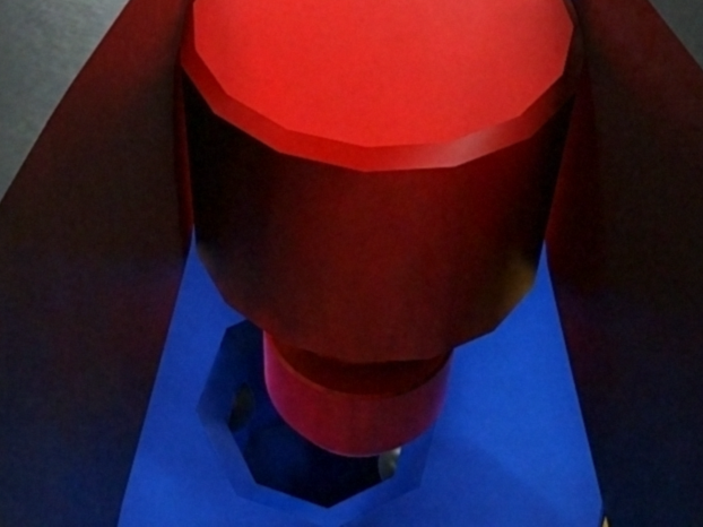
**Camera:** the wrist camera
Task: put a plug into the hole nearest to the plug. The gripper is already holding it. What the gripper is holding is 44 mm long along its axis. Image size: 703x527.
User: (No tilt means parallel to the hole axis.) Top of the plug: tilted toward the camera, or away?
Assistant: Away

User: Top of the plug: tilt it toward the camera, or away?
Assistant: Toward

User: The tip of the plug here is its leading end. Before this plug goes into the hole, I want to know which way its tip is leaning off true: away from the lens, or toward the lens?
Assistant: Toward the lens

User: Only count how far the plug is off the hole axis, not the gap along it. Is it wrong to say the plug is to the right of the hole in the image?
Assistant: No

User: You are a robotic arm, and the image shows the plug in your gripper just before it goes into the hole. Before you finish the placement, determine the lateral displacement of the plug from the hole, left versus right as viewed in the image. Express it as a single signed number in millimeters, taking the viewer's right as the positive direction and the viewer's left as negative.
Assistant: +3.1 mm

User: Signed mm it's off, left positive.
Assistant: -3.1 mm

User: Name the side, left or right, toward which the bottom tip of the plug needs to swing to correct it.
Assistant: left

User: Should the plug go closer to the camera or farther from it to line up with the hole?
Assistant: Farther

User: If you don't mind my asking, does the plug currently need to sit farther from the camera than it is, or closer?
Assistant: farther
